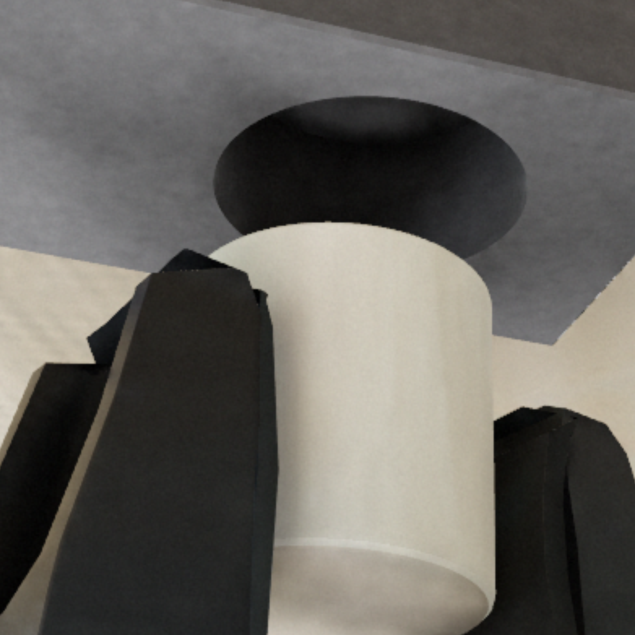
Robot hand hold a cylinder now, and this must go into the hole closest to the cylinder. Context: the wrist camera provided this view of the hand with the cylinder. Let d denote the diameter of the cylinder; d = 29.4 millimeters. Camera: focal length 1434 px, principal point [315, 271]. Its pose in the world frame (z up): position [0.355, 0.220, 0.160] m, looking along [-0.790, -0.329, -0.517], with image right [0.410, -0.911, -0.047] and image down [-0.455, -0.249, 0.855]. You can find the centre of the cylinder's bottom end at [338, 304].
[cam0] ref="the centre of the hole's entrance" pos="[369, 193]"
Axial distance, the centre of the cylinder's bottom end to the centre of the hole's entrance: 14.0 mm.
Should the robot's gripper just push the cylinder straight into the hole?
No. Shift the cylinder 3 mm right and 2 mm farther from the camera. Then push it straight in.
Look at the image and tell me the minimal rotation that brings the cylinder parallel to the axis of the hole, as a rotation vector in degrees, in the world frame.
[0, 0, 0]
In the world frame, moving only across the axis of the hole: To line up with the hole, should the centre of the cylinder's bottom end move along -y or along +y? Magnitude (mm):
3 mm -y
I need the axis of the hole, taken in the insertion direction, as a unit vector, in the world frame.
[0.00, 0.00, -1.00]
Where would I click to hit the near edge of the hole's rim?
[374, 96]
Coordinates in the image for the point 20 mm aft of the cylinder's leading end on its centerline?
[328, 497]
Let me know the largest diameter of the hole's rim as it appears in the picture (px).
314
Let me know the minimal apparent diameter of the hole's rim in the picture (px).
178
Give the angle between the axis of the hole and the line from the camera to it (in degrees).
56
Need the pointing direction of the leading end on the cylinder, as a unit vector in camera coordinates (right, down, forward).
[0.05, -0.85, 0.52]
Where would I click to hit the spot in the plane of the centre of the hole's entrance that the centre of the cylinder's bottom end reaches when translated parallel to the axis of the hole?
[344, 184]
